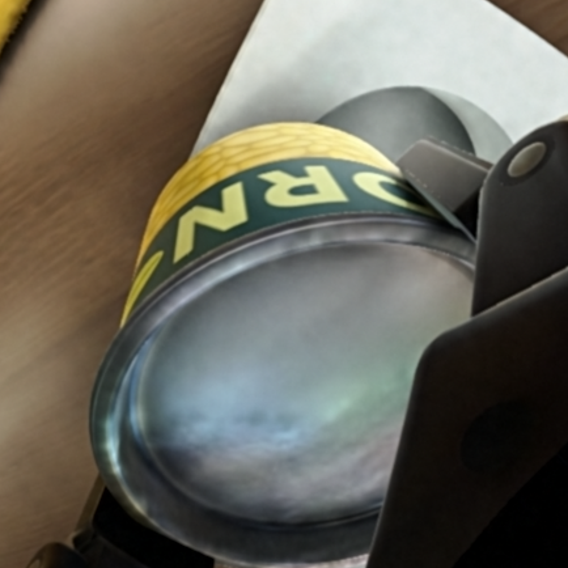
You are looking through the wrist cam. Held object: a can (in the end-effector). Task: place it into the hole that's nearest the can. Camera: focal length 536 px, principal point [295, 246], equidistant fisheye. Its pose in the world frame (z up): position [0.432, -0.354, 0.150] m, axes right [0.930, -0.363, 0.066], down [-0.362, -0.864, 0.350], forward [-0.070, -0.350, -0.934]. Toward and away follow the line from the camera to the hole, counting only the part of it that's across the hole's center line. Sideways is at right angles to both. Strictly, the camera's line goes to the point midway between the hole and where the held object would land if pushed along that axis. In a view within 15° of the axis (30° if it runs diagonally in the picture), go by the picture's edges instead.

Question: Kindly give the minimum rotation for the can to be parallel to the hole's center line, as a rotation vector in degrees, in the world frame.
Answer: [-6, -3, 0]
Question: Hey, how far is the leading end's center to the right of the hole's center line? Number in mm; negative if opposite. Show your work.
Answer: Leading end at [286, 263], hole at [406, 226]
Gap along the axis ≈ 3.6 mm
Pushed straight in, it lands at [286, 257]
Its miss has a component of 123.1 px to the left
Scale that way ≈ 4.4 px/mm
Offset = 123.1 / 4.4 = 28.0 mm
Final answer: -28.0
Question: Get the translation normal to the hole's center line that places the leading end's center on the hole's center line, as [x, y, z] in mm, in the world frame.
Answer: [28.3, -3.7, 0.0]
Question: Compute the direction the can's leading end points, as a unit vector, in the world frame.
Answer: [-0.05, 0.10, -0.99]
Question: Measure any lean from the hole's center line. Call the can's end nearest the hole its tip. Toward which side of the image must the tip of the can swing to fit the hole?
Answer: Right
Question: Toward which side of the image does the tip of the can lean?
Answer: Left
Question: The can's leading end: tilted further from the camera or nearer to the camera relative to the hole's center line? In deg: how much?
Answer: nearer, 6°
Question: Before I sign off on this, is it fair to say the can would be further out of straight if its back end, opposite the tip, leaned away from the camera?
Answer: Yes
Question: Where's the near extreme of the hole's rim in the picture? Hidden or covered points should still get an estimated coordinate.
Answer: [353, 97]
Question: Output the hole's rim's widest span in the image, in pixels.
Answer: 272 px
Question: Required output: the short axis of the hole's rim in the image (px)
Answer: 251 px
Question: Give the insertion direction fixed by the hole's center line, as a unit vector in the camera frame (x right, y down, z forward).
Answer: [-0.07, -0.35, 0.93]
